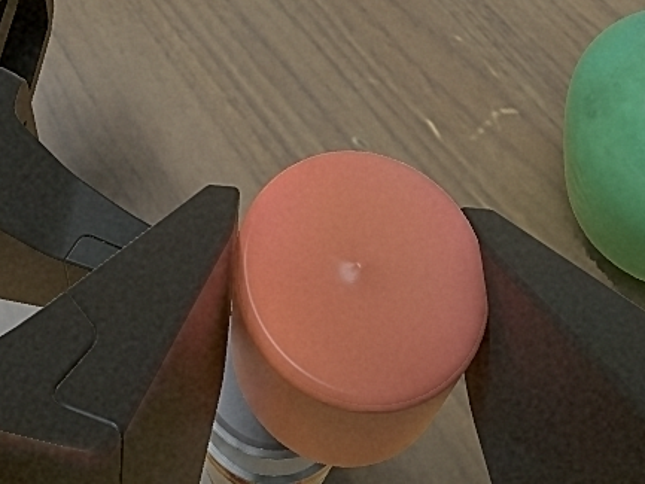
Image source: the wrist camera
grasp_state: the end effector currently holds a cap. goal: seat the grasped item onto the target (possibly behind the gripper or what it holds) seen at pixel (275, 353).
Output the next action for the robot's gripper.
Swing the cap's top 4° down in the image, pivoting on its bottom. Move the cap 8 mm left and 1 mm up in the image. Then push it straight on.
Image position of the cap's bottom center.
(339, 339)
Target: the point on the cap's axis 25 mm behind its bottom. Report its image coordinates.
(361, 263)
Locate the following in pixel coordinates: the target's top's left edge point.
(184, 353)
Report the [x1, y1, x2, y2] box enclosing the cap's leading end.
[230, 232, 447, 467]
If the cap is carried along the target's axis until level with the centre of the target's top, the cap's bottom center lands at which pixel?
(332, 358)
